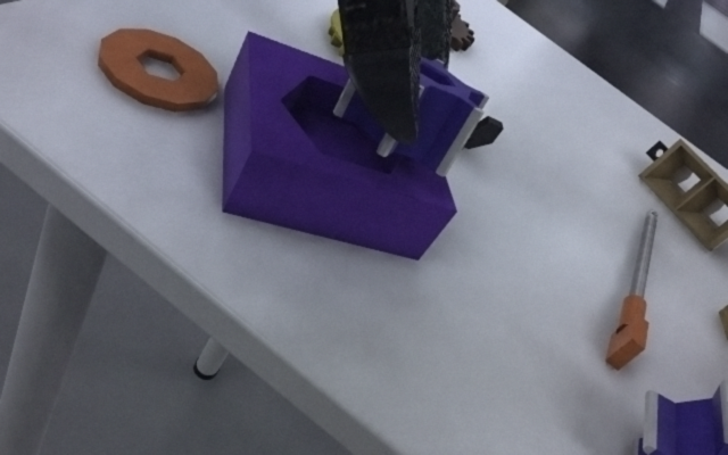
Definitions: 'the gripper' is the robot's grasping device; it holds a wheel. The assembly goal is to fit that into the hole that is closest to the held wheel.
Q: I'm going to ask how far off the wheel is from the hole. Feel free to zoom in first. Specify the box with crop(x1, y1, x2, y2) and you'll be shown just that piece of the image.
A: crop(160, 0, 550, 390)
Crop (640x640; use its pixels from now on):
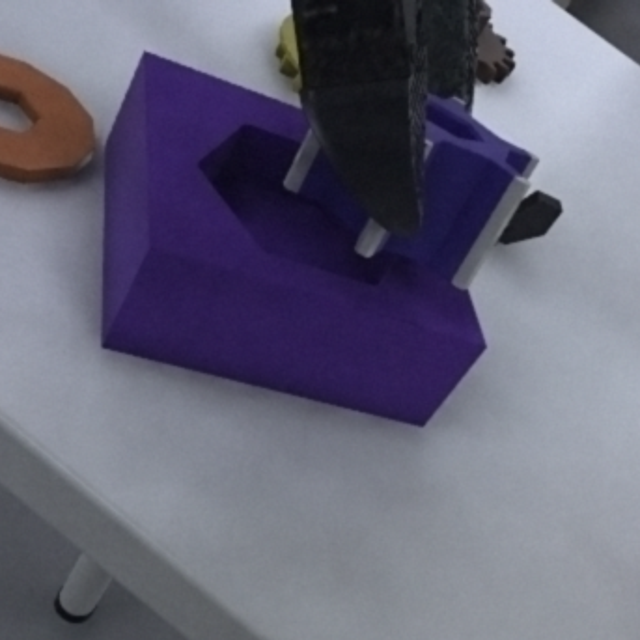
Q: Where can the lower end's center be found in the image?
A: (385, 222)
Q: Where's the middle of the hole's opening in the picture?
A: (308, 201)
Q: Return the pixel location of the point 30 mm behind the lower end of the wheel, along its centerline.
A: (432, 138)
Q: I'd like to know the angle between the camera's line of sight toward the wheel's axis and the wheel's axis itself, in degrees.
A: 71.4 degrees
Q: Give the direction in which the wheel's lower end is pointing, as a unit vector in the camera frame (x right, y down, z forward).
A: [-0.44, 0.78, 0.45]
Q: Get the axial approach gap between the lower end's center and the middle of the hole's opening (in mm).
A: 9.4 mm
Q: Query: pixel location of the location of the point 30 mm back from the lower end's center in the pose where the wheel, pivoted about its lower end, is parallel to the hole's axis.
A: (434, 146)
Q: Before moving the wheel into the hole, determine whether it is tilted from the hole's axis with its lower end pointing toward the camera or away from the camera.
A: Toward
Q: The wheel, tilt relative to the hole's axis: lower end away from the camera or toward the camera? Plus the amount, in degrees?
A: Toward, 10.3 degrees
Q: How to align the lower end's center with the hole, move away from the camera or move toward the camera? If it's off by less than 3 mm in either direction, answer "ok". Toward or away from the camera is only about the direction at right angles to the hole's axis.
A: ok
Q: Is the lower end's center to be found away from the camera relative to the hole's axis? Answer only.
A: No
